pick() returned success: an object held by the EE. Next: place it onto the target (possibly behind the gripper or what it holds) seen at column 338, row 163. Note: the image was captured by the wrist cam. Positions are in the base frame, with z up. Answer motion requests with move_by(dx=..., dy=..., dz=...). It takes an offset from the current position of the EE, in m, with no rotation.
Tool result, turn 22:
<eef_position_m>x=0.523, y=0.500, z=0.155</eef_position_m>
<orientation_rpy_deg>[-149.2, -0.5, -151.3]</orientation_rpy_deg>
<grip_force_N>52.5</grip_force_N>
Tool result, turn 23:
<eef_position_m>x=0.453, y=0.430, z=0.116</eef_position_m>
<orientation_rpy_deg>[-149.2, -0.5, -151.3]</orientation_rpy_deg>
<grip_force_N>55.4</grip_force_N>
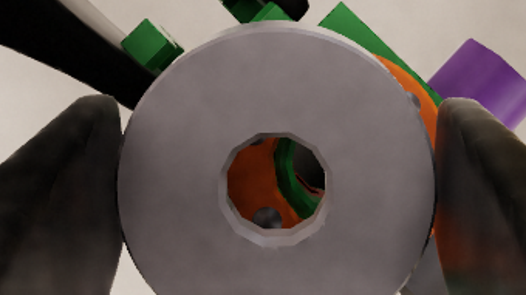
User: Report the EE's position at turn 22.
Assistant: x=0.523, y=0.500, z=0.155
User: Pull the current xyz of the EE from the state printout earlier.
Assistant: x=0.453, y=0.430, z=0.116
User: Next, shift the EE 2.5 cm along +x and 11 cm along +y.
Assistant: move_by(dx=0.025, dy=0.110, dz=0.000)
